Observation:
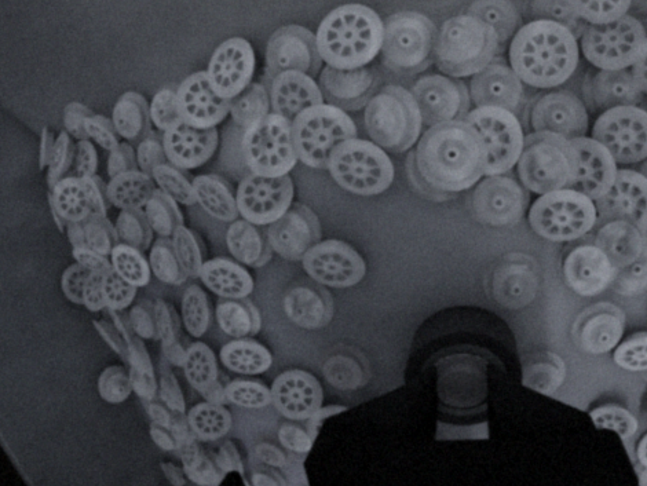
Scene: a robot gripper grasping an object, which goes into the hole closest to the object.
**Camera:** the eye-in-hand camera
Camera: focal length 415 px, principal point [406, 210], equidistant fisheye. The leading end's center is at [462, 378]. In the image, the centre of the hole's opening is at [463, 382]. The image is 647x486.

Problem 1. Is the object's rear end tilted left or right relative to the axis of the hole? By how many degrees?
0°
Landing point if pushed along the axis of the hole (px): [462, 369]
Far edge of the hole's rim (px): [462, 409]
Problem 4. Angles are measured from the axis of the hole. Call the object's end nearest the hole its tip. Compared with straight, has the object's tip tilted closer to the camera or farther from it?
Closer to the camera.
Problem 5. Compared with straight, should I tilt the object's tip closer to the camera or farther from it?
Farther from the camera.
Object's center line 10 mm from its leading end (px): [462, 394]
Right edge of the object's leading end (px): [497, 378]
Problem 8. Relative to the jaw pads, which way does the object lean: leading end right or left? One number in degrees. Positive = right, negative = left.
0
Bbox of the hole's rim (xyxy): [427, 352, 498, 409]
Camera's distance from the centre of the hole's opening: 18.6 cm
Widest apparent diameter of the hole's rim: 72 px
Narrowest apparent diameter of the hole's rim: 57 px
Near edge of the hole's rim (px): [463, 352]
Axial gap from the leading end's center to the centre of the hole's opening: 7.0 mm
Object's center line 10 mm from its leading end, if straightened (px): [462, 392]
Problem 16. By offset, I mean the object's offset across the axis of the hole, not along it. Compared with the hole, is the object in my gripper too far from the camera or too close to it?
It's too close to the camera.
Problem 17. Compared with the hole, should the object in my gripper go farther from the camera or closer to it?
It should go farther from the camera.
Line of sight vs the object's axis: 42°
